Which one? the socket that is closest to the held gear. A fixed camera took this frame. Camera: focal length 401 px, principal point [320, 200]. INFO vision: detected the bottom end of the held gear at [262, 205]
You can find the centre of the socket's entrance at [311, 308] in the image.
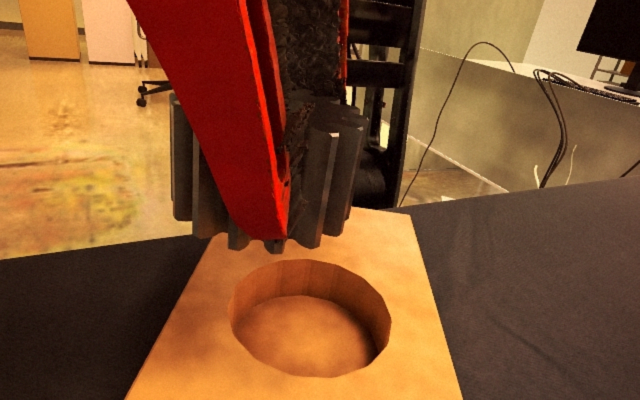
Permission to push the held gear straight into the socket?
No. Shift the held gear 15.4 mm right and 3.7 mm towards the camera. Then guide it straight in.
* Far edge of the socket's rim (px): [312, 259]
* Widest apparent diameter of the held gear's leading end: 176 px
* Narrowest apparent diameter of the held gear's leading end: 83 px
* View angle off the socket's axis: 47°
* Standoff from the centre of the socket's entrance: 27.9 mm
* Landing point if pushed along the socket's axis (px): [256, 292]
